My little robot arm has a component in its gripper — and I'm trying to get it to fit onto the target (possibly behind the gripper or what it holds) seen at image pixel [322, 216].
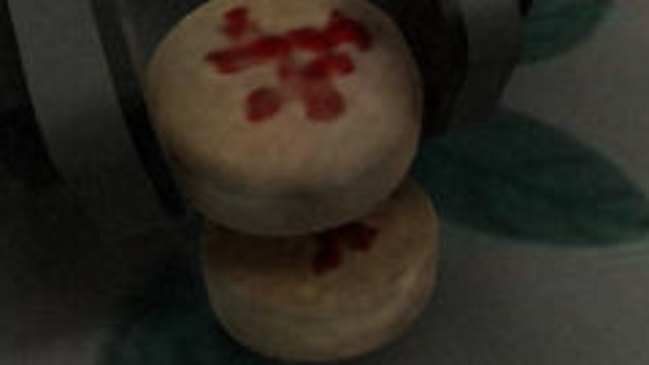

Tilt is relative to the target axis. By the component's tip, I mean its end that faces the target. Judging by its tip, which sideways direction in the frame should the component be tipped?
Left

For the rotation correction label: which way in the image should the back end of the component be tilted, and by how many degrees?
Right, 1.6°

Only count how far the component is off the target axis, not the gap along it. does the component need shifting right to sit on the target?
yes

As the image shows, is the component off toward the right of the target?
No

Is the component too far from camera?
Yes

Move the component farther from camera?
No

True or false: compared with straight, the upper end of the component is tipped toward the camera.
True
